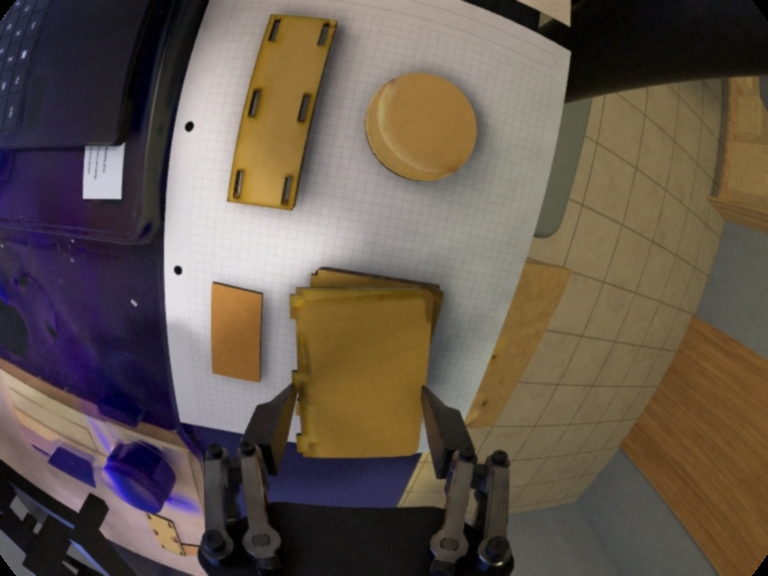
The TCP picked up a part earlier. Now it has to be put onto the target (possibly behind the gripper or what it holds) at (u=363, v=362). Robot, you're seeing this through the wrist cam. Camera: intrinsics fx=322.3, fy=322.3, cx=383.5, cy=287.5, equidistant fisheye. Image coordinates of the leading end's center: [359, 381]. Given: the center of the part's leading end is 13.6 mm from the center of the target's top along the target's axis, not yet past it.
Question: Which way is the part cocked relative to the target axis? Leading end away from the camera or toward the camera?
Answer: away
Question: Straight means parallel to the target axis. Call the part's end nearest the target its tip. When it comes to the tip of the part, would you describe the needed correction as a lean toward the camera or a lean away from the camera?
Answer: Toward
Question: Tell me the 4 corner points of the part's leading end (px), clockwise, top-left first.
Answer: [290, 284], [432, 289], [416, 453], [298, 453]
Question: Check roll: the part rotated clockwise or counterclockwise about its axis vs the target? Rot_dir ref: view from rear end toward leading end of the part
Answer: counterclockwise
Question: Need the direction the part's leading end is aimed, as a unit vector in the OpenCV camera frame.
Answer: [-0.10, -0.16, 0.98]
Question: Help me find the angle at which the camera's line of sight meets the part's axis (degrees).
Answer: 26
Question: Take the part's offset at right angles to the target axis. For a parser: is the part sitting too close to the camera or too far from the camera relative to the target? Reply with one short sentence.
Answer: It is too far from the camera.
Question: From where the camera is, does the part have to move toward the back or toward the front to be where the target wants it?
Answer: front
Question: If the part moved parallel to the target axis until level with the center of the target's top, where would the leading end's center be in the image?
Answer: [358, 367]
